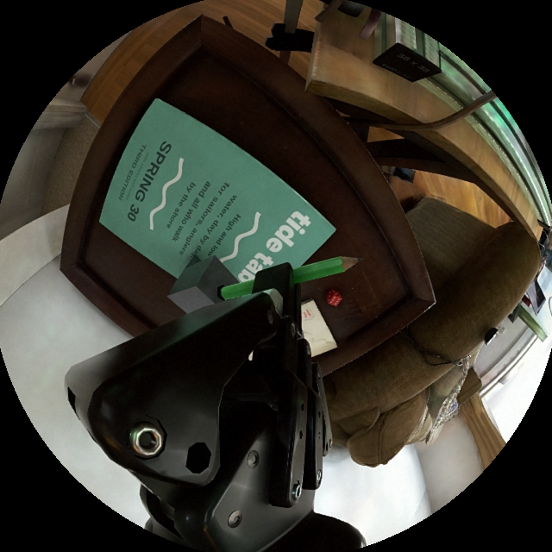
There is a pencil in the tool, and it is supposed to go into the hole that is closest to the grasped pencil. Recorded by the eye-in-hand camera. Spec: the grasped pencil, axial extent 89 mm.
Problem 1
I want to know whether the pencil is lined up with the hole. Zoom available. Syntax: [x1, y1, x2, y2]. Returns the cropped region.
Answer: [170, 240, 270, 340]
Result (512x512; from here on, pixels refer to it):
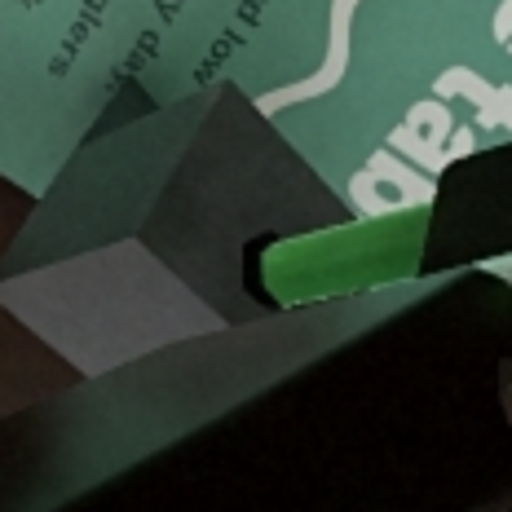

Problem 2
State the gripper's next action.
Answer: Swing the pencil's rear end 9° to the near side, pivoting on its leading end. Shift the pencil 11 mm to the far side. Then push it straight in.

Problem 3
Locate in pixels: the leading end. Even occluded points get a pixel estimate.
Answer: (280, 274)

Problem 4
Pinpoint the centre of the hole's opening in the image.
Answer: (271, 270)

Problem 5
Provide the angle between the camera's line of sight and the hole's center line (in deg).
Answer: 43

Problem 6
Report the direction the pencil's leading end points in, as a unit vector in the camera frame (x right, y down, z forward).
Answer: [-0.90, 0.23, 0.36]

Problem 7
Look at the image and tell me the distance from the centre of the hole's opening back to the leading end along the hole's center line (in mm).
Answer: 13

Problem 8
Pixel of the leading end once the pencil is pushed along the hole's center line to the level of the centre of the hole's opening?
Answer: (218, 289)

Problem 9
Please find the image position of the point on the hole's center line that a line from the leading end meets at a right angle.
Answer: (333, 255)
